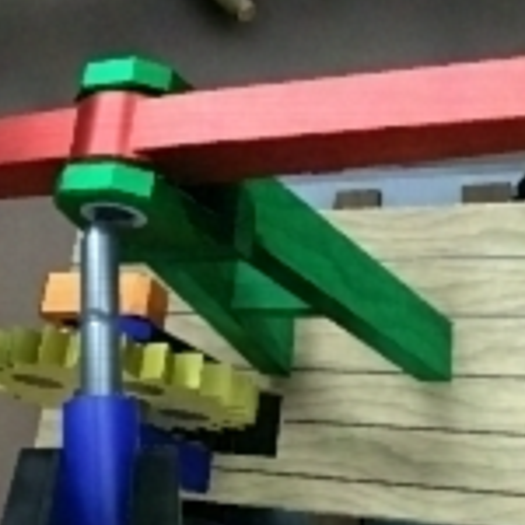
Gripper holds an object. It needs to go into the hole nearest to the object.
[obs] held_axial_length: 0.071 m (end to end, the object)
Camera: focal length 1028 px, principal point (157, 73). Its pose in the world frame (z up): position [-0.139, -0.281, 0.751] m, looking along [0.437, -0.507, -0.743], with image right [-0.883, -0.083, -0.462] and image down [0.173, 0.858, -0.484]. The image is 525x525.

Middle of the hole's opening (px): (113, 214)
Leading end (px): (99, 223)
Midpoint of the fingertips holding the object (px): (103, 516)
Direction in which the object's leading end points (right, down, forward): [-0.04, -0.85, 0.53]
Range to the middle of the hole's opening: 18.3 cm
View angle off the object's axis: 66°
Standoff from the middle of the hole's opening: 1.5 mm
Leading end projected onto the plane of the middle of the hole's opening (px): (101, 216)
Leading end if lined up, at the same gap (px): (112, 222)
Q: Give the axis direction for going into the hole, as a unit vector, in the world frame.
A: [-0.08, -1.00, 0.01]
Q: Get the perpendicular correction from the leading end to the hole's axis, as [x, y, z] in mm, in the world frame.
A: [-2.8, 0.2, 0.4]
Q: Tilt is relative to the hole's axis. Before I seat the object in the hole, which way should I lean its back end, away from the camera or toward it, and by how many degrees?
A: Away from the camera, by 5 degrees.
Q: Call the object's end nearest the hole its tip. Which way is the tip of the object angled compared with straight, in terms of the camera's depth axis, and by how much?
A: Away from the camera, 5°
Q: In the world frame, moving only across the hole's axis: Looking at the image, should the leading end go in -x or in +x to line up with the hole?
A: -x
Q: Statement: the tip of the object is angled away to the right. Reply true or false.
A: false
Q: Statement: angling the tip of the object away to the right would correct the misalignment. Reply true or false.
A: true
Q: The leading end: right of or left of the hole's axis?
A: Left
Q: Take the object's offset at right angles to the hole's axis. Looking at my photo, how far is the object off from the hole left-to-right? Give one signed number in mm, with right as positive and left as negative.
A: -2.1 mm
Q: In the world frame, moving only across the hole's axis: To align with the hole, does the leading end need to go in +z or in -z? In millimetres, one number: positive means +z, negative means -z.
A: +0.4
